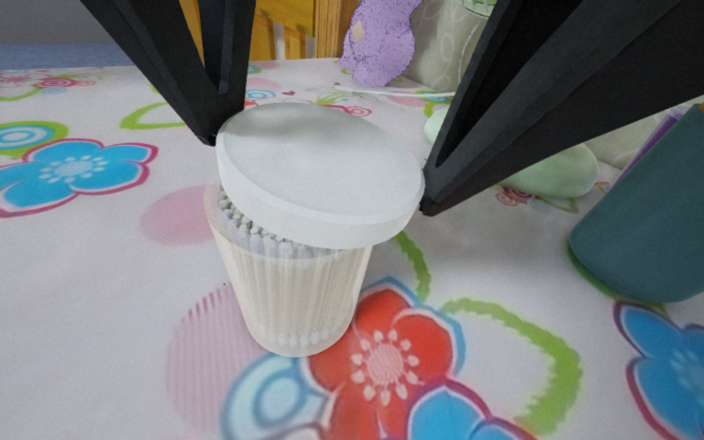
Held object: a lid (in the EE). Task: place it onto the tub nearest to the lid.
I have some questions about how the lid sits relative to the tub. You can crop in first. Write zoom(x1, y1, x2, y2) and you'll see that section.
zoom(90, 0, 490, 400)
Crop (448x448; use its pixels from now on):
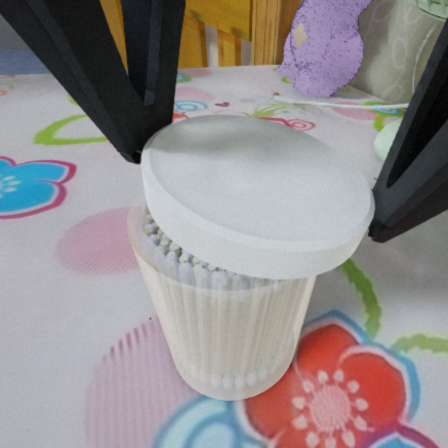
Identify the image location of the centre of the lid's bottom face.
(262, 195)
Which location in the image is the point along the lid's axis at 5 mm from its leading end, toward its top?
(266, 178)
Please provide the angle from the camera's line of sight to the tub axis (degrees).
53.0
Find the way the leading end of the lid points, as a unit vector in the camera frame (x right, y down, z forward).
[-0.25, 0.69, 0.68]
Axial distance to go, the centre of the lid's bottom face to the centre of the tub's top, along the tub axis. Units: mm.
7 mm
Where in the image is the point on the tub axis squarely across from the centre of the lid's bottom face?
(235, 188)
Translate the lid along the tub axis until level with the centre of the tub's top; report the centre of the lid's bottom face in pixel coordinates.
(260, 216)
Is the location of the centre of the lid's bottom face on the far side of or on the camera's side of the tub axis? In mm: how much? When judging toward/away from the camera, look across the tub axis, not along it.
2 mm to the camera's side
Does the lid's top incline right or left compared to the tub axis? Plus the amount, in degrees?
6.5° right
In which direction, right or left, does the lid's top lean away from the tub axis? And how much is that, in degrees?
6.5° right
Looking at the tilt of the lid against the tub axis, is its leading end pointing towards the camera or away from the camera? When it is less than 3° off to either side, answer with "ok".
ok
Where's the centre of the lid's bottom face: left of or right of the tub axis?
right
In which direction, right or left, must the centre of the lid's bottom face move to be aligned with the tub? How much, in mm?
7 mm left
